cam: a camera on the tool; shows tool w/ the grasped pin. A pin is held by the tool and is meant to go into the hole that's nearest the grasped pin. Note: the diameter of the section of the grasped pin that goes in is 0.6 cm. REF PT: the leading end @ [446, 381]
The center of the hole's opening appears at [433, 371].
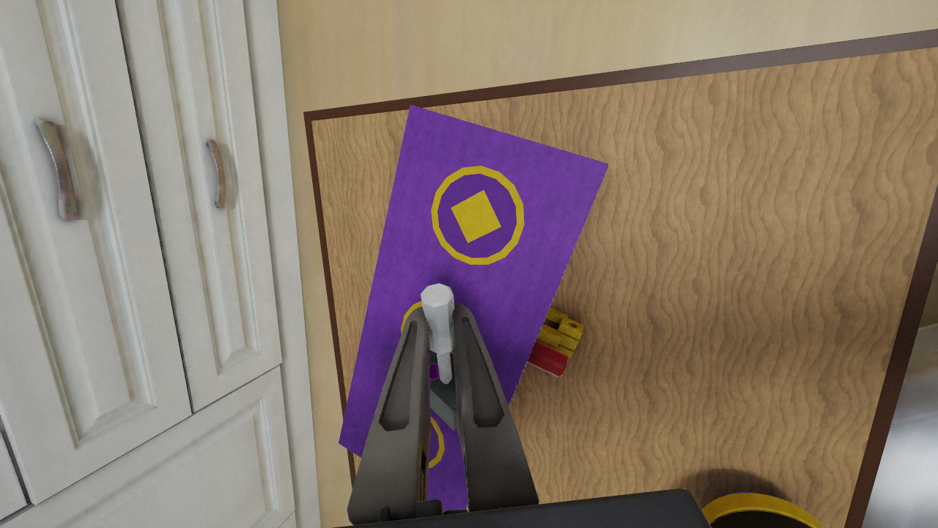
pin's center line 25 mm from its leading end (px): [443, 351]
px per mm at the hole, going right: 2.0
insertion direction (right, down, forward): [-0.03, 0.62, 0.79]
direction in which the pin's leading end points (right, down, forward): [0.02, 0.76, 0.65]
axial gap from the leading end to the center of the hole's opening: 0.5 mm
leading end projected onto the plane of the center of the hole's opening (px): [446, 381]
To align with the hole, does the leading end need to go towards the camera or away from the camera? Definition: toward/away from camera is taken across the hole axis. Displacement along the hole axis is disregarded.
away
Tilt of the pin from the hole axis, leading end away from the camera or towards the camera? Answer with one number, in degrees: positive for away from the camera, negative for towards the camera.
-12
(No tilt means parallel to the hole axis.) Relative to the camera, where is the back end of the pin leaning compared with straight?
Away from the camera
